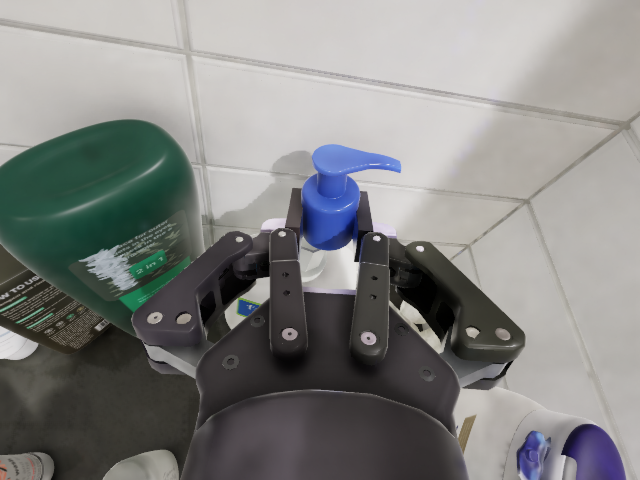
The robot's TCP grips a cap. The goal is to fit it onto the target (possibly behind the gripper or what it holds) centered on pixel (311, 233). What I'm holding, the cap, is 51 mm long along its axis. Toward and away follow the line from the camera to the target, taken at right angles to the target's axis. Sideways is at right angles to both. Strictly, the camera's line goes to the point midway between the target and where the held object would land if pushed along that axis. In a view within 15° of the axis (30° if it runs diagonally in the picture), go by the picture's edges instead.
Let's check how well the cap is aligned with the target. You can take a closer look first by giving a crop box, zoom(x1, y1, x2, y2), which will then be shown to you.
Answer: zoom(260, 130, 430, 300)
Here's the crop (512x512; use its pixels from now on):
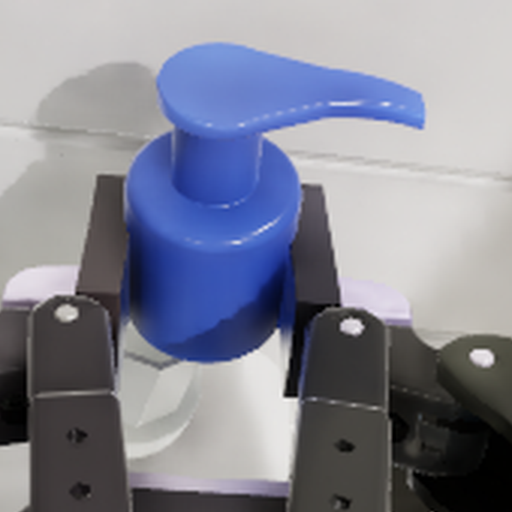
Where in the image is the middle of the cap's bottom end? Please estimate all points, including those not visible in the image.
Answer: (204, 299)
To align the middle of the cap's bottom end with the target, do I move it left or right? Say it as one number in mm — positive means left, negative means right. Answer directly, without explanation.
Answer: 7.7
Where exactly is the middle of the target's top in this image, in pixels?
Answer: (155, 310)
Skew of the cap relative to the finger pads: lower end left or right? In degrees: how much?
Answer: 0 deg
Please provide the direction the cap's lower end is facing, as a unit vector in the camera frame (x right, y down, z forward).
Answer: [-0.03, 0.62, 0.79]
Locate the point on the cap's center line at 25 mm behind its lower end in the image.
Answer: (212, 204)
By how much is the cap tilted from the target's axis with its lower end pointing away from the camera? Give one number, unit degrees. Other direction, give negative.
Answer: -7
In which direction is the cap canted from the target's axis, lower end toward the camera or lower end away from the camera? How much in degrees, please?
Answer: 7 deg toward
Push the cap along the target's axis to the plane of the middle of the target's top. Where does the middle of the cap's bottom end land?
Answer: (196, 316)
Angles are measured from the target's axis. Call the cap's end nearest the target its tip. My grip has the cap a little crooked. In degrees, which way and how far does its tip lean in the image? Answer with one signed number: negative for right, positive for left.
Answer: -13°
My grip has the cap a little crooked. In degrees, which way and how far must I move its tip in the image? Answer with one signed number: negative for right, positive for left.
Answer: 13°
